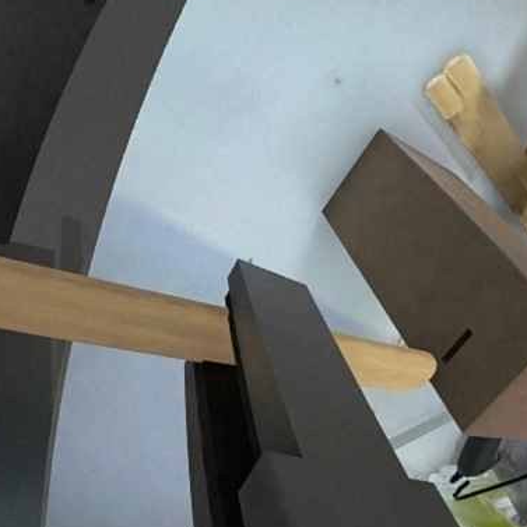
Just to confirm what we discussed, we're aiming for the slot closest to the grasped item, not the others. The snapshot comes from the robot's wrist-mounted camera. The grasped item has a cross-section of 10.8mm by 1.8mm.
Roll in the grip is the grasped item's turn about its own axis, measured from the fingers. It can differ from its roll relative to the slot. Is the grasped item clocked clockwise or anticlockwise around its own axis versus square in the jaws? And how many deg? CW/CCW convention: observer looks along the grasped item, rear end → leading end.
Clockwise, 3°
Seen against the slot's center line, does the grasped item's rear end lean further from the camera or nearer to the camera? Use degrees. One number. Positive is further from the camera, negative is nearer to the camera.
-2
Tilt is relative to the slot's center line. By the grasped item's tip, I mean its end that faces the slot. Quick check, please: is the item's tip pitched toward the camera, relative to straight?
No
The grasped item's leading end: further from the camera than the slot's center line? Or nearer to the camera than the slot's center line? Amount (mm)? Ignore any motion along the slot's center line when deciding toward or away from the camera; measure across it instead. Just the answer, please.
Nearer, 7.3 mm
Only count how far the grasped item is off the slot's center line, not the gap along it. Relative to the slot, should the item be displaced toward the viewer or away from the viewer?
Away from the viewer
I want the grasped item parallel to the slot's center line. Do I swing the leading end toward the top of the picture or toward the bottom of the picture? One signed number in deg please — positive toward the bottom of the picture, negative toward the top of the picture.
1
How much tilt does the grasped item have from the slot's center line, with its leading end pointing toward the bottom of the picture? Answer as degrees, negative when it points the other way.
-1
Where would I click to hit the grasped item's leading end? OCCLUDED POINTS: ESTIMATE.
(429, 374)
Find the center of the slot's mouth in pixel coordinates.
(456, 346)
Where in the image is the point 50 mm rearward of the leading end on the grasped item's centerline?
(239, 341)
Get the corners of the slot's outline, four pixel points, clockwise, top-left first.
(468, 327), (473, 334), (445, 365), (441, 358)
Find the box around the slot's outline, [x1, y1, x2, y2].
[441, 327, 473, 365]
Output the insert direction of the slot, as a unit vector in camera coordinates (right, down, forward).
[0.71, 0.19, 0.68]
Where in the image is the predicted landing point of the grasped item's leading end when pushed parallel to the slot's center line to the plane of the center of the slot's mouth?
(470, 383)
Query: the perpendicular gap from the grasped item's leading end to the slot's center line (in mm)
11.0 mm
